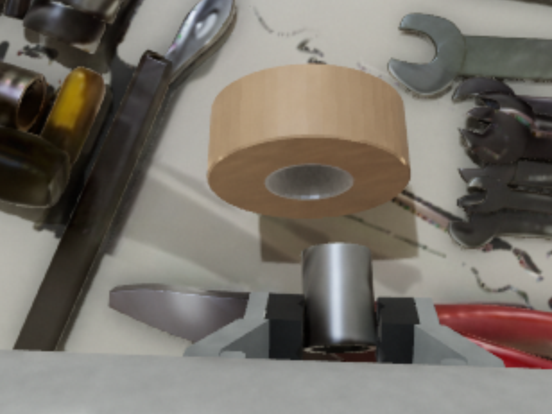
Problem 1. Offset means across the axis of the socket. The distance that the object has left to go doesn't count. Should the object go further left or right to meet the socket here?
left
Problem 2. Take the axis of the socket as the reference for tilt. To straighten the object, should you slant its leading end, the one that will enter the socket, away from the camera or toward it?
away
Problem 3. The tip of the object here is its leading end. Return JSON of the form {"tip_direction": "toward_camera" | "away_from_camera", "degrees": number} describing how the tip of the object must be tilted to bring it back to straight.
{"tip_direction": "away_from_camera", "degrees": 5}
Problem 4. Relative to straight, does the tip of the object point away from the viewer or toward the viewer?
toward
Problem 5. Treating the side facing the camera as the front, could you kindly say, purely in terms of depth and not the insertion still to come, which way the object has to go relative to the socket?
Toward the front
